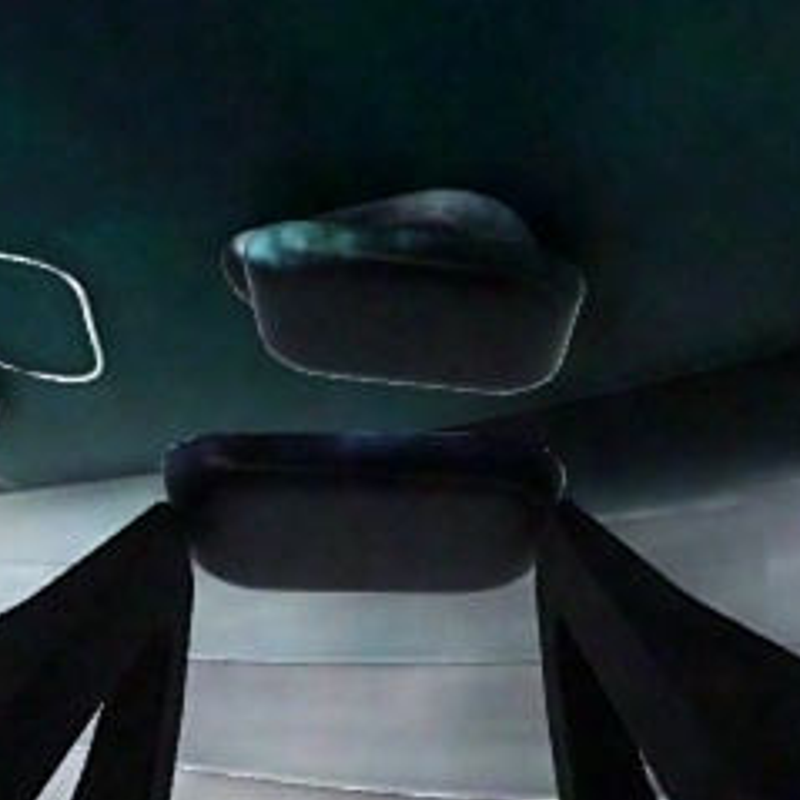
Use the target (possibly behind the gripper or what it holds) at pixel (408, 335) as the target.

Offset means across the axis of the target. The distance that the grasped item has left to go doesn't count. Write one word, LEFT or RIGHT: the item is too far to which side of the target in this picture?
LEFT

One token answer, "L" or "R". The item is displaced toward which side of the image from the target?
L

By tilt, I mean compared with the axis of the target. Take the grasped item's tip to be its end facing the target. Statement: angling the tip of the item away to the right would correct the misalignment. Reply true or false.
true

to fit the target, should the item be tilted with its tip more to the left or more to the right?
right

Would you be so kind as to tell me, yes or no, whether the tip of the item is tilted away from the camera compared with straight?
Yes

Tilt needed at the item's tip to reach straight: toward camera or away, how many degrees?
Toward, 8°

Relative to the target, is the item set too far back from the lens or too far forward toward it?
Too far forward toward the lens, 6.2 mm.

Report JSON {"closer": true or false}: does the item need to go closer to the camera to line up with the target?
{"closer": false}
